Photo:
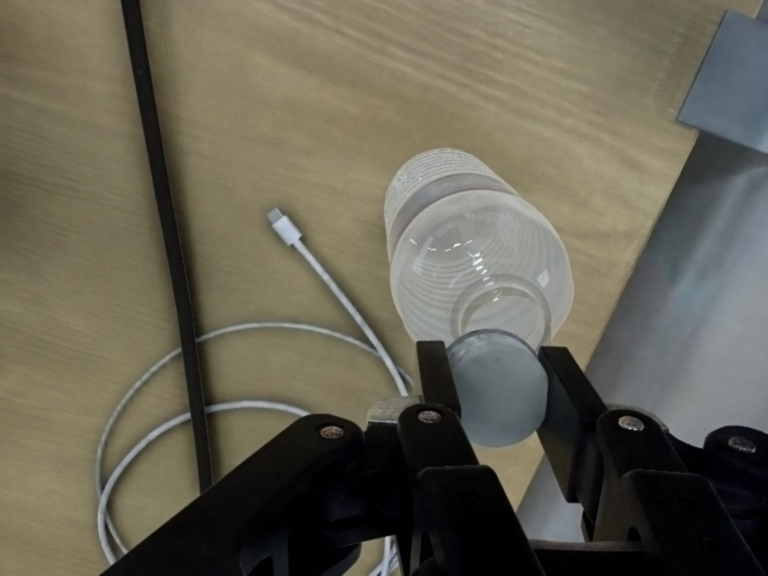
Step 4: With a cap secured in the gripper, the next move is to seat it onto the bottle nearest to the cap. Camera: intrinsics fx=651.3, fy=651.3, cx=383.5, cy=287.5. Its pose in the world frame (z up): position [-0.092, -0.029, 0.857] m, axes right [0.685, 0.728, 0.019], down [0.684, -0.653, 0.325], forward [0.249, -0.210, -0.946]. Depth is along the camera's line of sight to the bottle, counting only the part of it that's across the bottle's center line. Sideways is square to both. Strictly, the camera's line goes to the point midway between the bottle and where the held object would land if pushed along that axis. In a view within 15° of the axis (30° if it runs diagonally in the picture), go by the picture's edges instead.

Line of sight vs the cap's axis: 20°
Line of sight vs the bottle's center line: 25°

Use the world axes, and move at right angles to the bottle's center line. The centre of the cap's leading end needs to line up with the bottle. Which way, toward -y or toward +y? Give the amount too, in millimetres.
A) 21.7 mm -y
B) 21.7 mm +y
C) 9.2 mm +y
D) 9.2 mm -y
C

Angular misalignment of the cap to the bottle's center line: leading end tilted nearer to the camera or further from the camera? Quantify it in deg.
9° further

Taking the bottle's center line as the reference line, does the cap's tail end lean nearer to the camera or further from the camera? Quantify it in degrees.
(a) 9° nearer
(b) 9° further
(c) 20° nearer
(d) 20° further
a
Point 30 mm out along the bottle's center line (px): [525, 371]

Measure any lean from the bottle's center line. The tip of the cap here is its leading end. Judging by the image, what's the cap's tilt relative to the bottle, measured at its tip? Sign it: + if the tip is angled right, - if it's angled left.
-4°

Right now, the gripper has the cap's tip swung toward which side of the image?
Left
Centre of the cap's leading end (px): [488, 382]

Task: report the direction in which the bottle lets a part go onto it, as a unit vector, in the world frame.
[0.00, 0.00, -1.00]
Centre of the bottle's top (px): [502, 326]
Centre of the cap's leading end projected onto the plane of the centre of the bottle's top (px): [471, 338]

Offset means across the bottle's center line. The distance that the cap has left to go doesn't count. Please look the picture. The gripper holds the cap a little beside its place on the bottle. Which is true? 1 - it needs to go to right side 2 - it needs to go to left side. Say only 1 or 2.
1
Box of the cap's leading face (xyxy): [432, 328, 543, 435]
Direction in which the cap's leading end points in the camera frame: [-0.02, -0.15, 0.99]

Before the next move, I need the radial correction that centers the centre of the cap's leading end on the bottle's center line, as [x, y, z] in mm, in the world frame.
[3.5, 9.2, 0.0]
